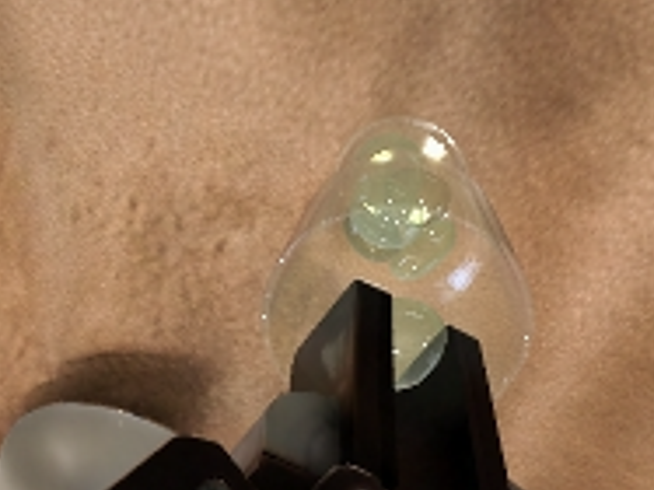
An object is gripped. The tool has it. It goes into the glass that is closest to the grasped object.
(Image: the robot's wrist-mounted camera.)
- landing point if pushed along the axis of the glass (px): (395, 314)
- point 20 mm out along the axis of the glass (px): (395, 408)
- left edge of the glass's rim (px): (268, 323)
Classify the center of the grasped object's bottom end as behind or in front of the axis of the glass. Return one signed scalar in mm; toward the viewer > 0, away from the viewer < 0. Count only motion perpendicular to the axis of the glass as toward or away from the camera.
2.4
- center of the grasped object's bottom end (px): (395, 329)
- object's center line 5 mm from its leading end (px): (395, 350)
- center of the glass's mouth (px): (397, 325)
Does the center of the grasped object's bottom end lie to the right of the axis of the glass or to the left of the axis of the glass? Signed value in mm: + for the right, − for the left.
-0.5
